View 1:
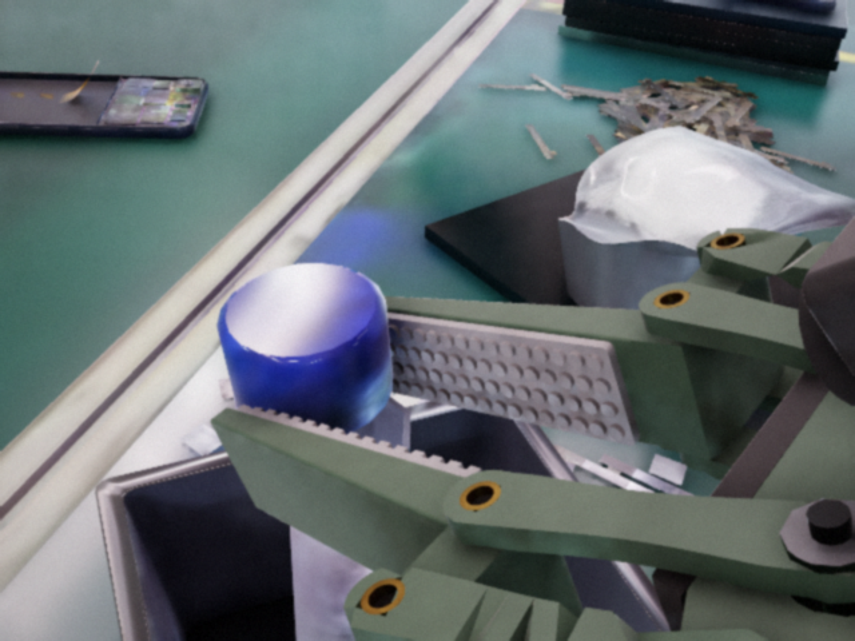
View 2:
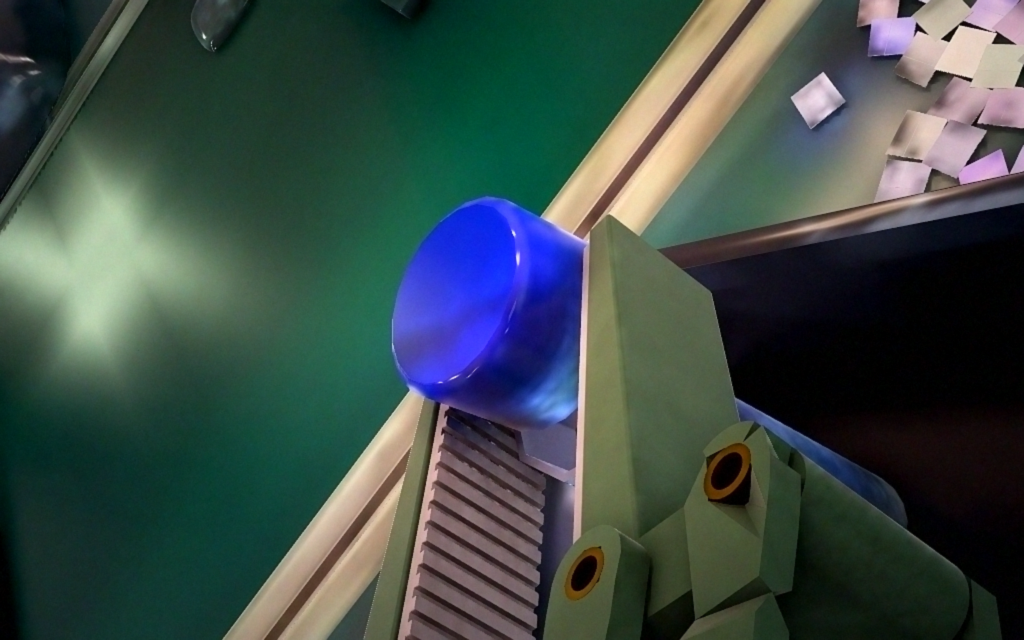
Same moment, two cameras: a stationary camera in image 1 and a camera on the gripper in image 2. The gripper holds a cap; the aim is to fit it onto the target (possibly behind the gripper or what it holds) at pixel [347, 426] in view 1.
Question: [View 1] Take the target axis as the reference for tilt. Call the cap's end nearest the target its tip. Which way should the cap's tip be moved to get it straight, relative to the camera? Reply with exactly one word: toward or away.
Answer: toward

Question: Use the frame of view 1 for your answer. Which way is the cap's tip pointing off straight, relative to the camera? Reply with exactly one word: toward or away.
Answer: away

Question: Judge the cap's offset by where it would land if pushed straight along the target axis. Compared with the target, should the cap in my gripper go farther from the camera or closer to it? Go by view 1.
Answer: It should go closer to the camera.

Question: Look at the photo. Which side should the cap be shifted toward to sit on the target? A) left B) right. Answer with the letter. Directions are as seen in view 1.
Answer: B

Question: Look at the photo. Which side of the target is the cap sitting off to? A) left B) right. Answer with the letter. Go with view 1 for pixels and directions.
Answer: A

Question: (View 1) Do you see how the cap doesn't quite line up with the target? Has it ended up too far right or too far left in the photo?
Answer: It's ended up too far left.

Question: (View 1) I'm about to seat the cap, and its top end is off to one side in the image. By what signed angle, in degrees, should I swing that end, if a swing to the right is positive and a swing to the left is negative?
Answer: 5.9°
